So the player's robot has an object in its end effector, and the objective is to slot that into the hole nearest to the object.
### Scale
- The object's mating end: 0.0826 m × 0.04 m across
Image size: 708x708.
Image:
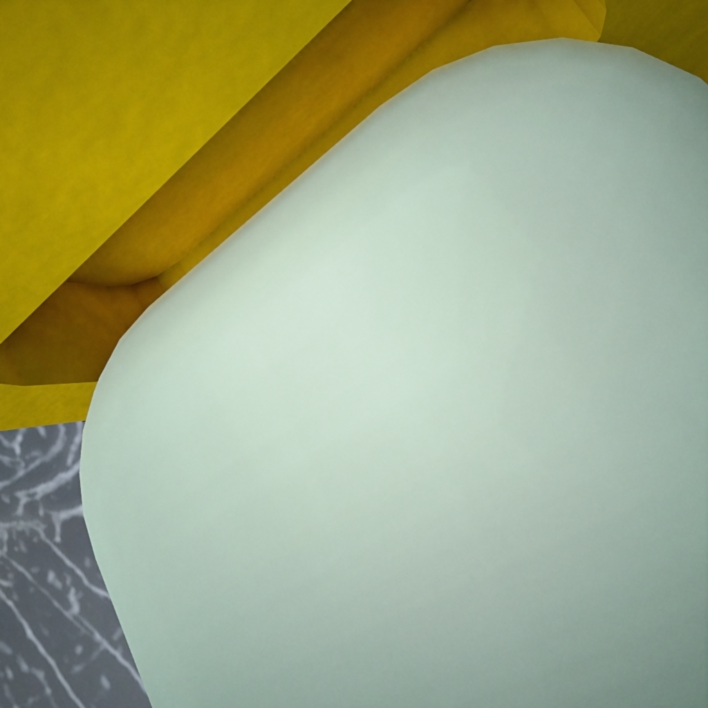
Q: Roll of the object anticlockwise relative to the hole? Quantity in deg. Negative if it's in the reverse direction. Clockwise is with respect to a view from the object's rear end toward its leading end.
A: 0
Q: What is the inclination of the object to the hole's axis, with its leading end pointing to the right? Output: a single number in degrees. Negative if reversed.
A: 1
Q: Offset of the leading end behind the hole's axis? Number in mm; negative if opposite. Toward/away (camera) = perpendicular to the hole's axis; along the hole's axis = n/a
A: 4.3
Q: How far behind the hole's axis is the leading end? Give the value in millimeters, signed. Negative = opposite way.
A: 4.3
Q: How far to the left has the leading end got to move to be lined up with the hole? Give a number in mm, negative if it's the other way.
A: 1.8
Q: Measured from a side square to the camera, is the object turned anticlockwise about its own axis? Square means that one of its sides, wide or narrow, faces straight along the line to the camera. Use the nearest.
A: Yes
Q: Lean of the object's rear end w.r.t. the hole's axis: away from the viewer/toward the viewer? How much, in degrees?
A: 1° toward
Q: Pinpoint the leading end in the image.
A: (320, 232)
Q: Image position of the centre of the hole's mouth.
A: (292, 212)
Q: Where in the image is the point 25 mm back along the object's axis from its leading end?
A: (411, 398)
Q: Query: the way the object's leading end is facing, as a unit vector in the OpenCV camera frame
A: [-0.46, -0.85, 0.25]
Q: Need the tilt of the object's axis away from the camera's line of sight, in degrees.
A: 64
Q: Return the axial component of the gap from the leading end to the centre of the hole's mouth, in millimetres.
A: 2.3
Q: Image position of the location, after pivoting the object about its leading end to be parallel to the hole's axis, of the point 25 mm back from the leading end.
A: (413, 397)
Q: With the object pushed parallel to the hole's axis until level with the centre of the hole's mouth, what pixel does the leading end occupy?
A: (312, 219)
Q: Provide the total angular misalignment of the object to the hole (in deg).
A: 1
